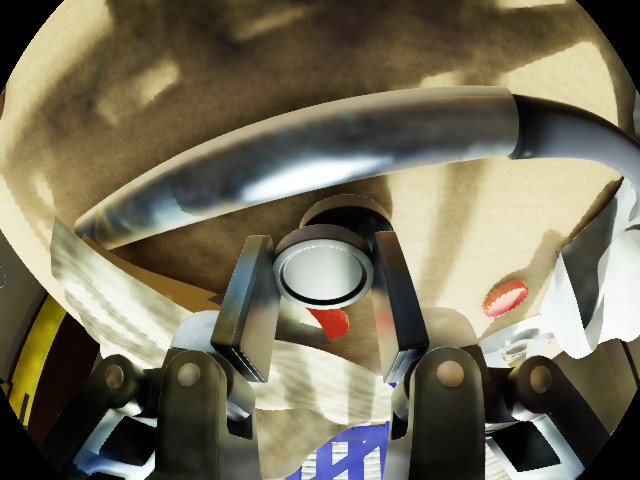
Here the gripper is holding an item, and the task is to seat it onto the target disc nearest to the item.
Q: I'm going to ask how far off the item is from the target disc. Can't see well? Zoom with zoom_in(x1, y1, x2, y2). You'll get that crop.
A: zoom_in(170, 110, 440, 380)
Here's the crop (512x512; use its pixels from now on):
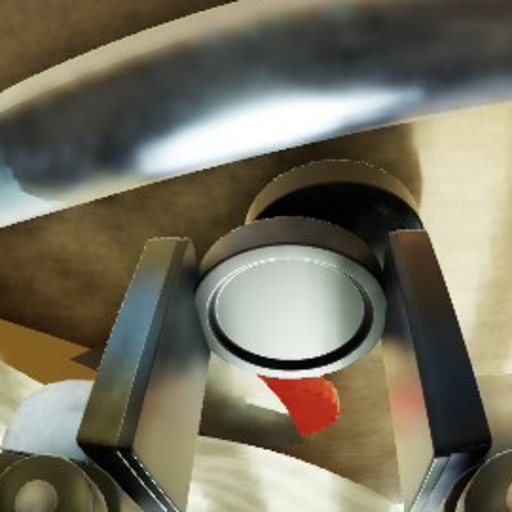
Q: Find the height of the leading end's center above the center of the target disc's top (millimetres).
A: 4.4
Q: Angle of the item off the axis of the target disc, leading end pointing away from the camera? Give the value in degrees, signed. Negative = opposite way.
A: 4
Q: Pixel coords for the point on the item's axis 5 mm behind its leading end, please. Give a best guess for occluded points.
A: (290, 314)
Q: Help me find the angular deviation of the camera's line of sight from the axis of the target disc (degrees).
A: 44
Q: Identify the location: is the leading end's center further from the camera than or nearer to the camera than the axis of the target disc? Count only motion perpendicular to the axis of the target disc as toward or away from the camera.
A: further
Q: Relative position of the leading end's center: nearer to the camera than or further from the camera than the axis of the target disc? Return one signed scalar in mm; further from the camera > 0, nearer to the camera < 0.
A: 3.1
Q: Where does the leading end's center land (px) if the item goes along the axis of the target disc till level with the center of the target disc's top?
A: (290, 274)
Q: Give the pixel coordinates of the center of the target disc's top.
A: (335, 259)
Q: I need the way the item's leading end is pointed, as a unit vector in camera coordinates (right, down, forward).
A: [0.02, -0.62, 0.78]
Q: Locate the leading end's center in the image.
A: (290, 292)
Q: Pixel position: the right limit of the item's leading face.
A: (384, 287)
